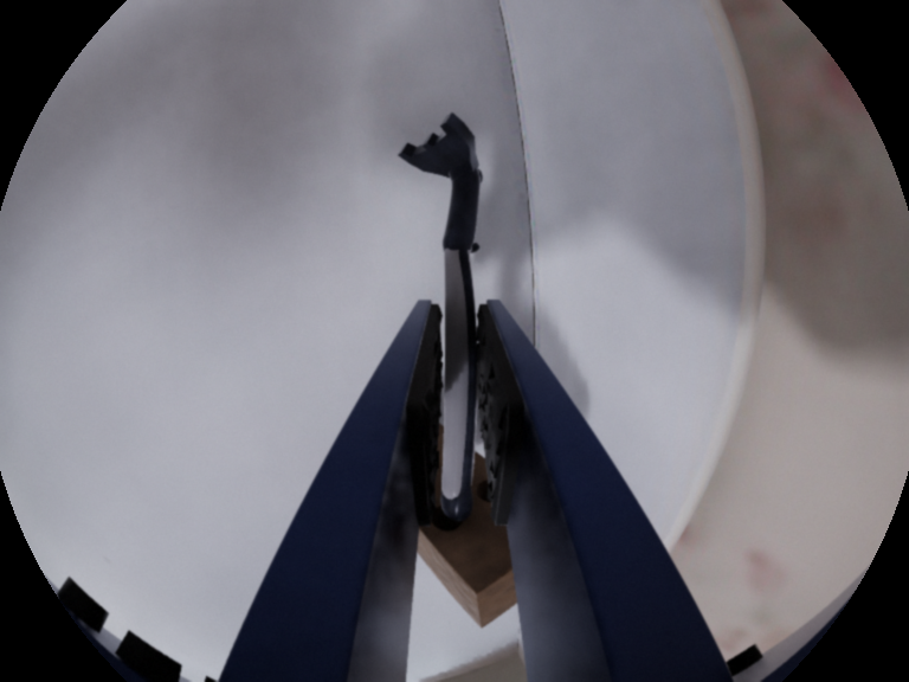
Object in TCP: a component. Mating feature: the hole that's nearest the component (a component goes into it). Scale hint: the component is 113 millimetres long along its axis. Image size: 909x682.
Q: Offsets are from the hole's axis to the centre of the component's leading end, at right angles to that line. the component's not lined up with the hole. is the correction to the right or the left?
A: to the left
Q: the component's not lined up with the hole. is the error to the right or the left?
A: to the right
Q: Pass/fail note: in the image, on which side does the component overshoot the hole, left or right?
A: Right
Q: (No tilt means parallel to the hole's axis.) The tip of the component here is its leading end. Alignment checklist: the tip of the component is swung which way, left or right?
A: left
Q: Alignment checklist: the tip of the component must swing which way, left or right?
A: right
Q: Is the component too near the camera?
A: Yes
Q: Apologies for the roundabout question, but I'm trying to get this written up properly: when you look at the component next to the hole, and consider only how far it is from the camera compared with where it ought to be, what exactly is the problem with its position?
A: It's too close to the camera
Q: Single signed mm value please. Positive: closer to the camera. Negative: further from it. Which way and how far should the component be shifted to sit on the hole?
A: -0.9
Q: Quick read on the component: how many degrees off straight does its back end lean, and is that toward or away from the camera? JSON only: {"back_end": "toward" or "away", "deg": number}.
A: {"back_end": "away", "deg": 12.1}
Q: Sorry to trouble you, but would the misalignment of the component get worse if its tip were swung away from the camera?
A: No
